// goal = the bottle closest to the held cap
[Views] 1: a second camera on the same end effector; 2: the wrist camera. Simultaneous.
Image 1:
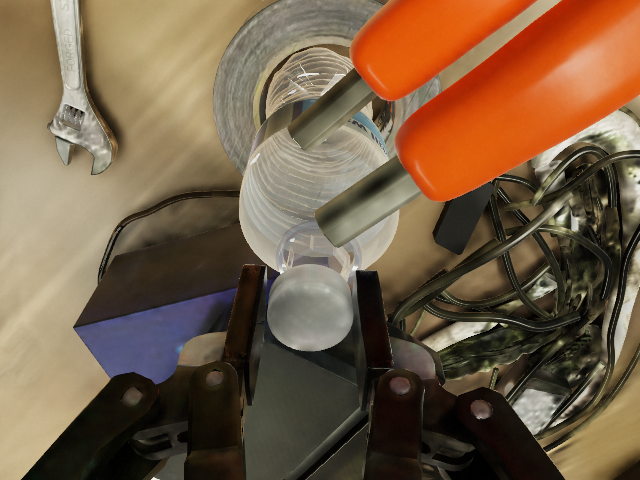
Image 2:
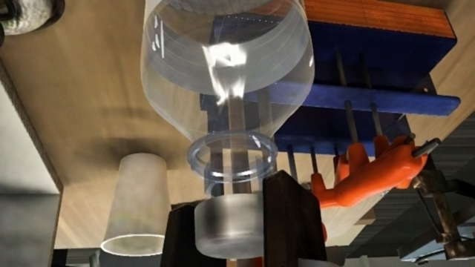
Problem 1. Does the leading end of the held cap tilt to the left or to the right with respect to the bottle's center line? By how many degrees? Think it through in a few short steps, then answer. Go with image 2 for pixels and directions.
Leading end at [238, 210]
10 mm back along its center line: [240, 243]
If it were straight, that would be at [241, 243]
The difference has a component of 0.5 px to the left
At about 3.49 px/mm, that's 0.5 / 3.49 = 0.1 mm
Its back end leans asin(0.1 / 10) = 1° that way, so its leading end points to the right
Final answer: 1° right
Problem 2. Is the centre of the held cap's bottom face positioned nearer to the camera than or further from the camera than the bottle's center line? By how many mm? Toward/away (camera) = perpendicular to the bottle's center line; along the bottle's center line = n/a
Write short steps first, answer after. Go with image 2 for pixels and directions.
Image 2: leading end at [238, 210], bottle at [238, 190]
Image 1: leading end at [310, 298], bottle at [317, 274]
Let g be the gap along the axis, d the offset away from image 2's camera, and s the offset to the right in image 2
s ≈ -0.5 mm
In image 2 it looks 5.9 mm out along the axis: 0.92 g + 0.39 d = 5.9
In image 1 it looks 7.7 mm out along the axis: 0.59 g - 0.66 d - 0.47 s = 7.7
Solving: g = 8.1 mm, d = -4.0 mm
Final answer: 4.0 mm nearer
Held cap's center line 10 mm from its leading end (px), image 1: [309, 319]
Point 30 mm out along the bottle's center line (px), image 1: [314, 338]
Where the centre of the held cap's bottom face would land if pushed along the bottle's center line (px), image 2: [236, 185]
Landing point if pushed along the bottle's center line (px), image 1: [311, 283]
